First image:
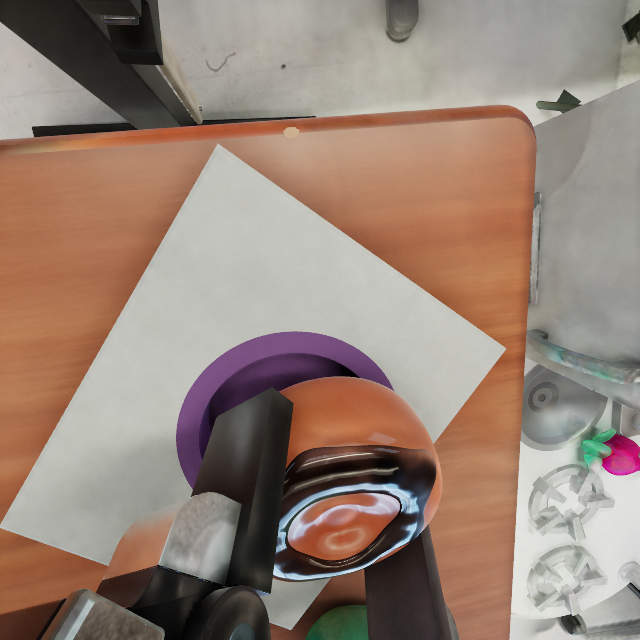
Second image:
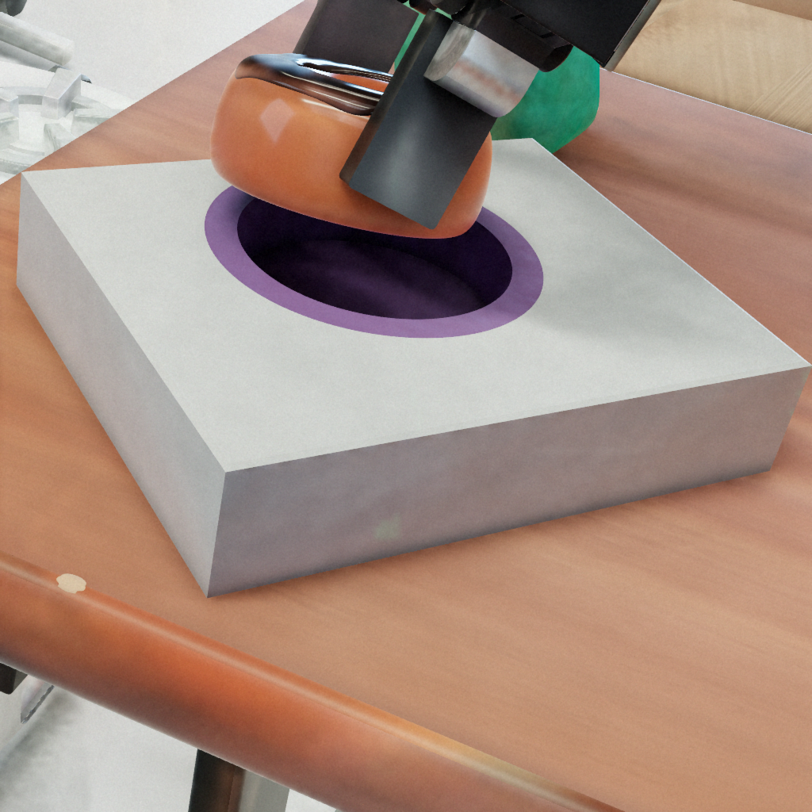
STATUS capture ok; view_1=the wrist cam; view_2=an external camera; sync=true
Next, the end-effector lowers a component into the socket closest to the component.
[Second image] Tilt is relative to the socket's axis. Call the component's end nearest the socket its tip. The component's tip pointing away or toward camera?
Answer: toward

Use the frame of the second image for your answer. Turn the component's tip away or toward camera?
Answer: away

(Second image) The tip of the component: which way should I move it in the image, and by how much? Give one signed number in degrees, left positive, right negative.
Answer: -3°

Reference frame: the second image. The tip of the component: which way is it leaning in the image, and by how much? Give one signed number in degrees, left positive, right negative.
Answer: 3°

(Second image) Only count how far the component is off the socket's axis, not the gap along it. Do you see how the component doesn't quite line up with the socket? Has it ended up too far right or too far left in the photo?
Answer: It's ended up too far left.

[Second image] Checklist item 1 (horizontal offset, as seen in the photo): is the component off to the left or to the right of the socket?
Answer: Left

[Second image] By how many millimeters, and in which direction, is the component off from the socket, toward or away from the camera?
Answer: 1.5 mm away from the camera
